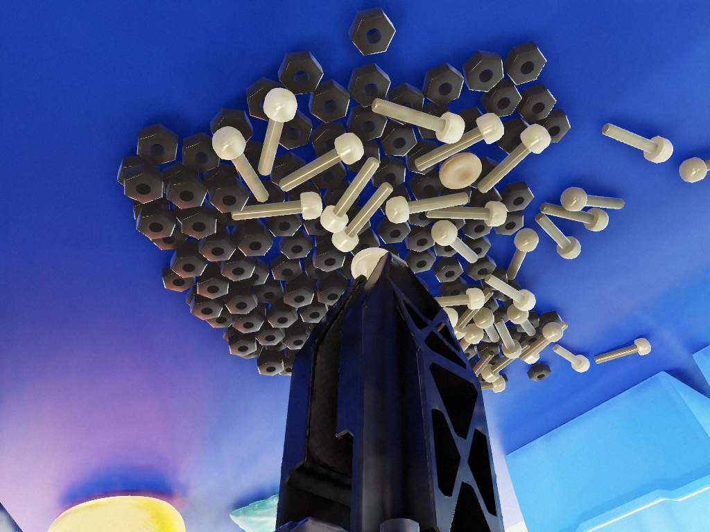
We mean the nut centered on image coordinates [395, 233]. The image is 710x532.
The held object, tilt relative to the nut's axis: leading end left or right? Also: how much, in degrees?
right, 10°
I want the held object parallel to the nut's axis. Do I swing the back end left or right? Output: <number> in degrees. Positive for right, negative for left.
10
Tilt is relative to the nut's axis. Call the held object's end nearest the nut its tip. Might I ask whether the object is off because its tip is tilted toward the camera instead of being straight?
No
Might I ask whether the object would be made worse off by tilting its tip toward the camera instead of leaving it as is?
No
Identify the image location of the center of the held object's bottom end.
(374, 265)
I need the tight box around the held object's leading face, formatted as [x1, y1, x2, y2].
[351, 247, 397, 283]
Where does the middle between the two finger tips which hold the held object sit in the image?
(377, 277)
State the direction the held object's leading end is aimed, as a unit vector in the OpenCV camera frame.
[0.04, -0.64, 0.77]
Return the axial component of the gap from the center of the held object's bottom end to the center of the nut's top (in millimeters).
7.2 mm
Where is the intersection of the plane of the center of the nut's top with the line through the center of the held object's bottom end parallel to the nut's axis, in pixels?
(368, 245)
